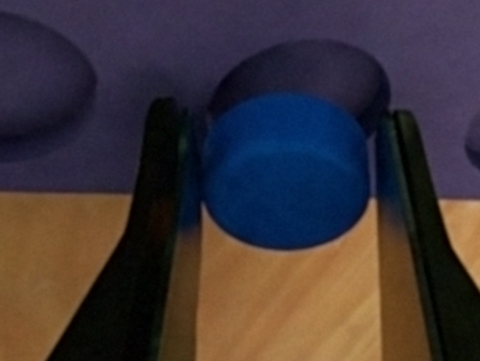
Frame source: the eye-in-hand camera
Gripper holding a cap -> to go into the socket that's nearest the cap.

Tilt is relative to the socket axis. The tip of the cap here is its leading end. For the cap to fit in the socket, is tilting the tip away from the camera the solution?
No
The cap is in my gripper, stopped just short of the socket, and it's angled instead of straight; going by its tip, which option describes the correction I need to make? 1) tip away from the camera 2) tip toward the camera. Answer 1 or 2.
2
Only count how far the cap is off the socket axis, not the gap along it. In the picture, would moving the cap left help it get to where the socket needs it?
No
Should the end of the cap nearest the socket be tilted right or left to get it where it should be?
left
